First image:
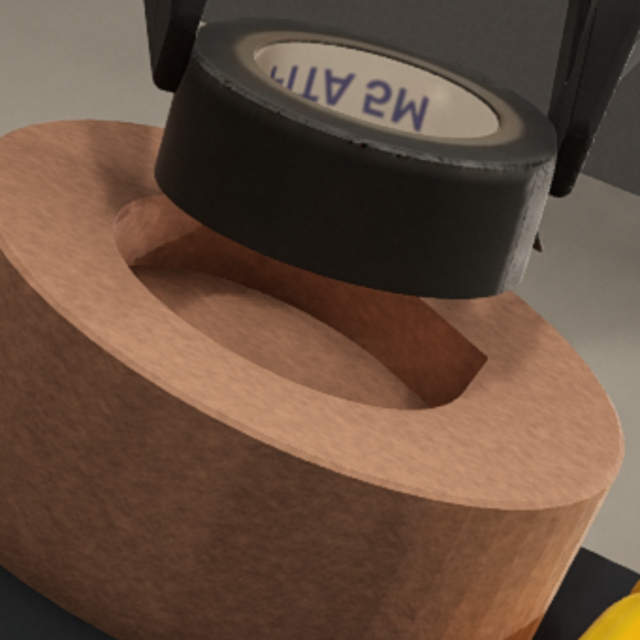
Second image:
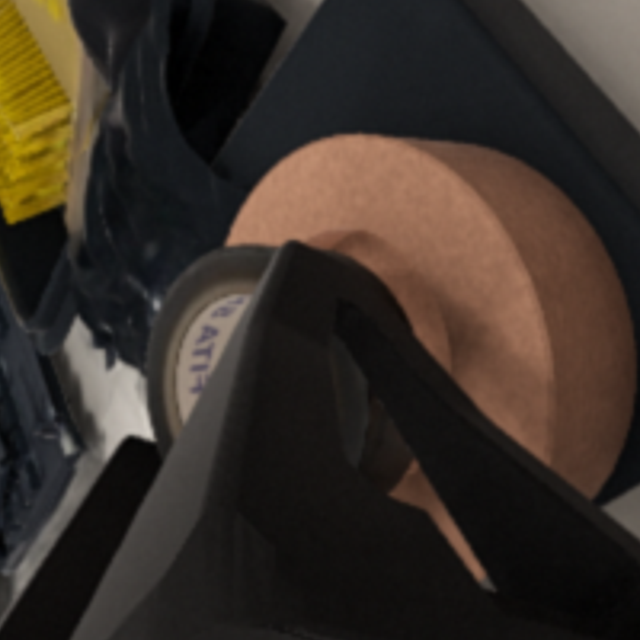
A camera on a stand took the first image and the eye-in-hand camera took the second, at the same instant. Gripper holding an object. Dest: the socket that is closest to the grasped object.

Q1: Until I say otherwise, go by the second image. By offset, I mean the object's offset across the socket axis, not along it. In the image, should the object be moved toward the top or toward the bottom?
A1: Top
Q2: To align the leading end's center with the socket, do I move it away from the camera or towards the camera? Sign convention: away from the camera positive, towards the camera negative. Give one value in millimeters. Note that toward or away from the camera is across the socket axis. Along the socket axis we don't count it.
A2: 0.2
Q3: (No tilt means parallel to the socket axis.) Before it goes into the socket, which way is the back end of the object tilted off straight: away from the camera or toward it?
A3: The back end is tilted 10° toward the camera.
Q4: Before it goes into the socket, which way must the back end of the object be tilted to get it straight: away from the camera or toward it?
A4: The back end must be tilted 10° away from the camera.
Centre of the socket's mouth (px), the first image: (305, 302)
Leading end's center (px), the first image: (352, 221)
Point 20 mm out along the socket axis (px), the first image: (370, 169)
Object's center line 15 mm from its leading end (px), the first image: (385, 111)
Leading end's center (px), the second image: (306, 387)
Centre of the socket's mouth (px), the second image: (345, 361)
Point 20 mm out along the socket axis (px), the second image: (268, 379)
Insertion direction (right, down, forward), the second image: [0.68, 0.00, 0.73]
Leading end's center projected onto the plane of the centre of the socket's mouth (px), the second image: (349, 375)
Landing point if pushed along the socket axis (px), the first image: (315, 298)
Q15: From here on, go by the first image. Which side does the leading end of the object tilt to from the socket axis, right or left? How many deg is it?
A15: Right, 9°
